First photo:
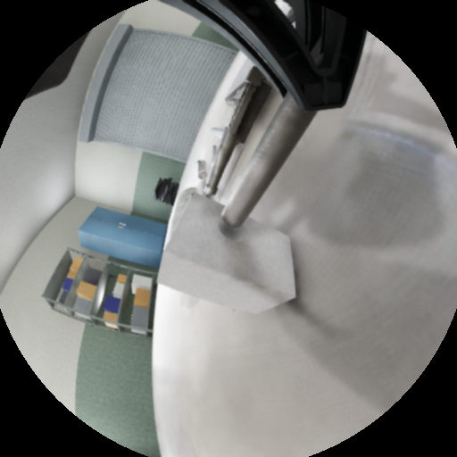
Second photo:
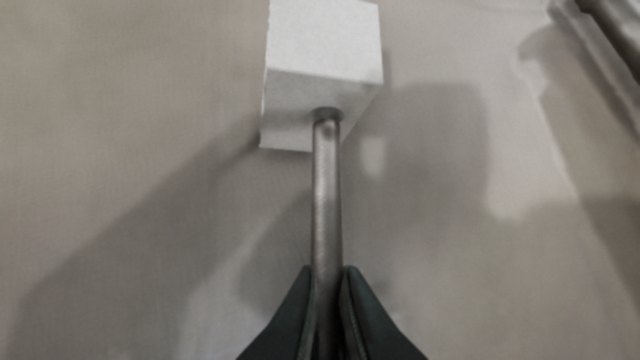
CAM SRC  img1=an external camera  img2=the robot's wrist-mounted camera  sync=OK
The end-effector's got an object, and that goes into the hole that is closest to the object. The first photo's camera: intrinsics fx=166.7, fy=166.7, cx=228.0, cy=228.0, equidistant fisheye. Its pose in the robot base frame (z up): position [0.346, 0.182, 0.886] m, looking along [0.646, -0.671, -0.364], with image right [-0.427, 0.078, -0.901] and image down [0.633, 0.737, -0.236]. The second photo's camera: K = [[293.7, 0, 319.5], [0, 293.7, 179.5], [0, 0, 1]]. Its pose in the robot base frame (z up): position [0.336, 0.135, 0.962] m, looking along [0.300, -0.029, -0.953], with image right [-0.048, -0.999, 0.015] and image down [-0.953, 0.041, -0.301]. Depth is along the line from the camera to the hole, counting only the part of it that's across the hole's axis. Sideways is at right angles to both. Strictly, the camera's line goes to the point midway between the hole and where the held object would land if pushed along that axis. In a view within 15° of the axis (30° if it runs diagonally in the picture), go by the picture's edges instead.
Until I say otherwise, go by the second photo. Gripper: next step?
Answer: Tilt the object's tail end 4° away from the camera, pivoting on its leading end. Shift the object 3.2 mm away from the camera. Then push it straight in.
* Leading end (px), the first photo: (232, 219)
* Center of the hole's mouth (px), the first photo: (232, 228)
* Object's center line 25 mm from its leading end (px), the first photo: (258, 175)
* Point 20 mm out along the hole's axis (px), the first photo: (254, 199)
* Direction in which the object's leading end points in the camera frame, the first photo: [-0.37, 0.61, 0.70]
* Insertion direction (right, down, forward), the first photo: [-0.43, 0.60, 0.68]
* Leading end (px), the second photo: (326, 125)
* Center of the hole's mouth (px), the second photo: (326, 116)
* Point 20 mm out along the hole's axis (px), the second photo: (326, 162)
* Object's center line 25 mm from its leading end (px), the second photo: (326, 184)
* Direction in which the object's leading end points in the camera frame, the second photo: [0.00, -0.93, 0.36]
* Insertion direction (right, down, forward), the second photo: [0.00, -0.95, 0.30]
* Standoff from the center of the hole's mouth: 5.6 mm
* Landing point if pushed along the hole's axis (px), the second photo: (326, 112)
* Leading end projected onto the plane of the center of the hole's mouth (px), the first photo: (226, 226)
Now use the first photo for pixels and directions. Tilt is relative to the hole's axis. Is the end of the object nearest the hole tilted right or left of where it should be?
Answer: right
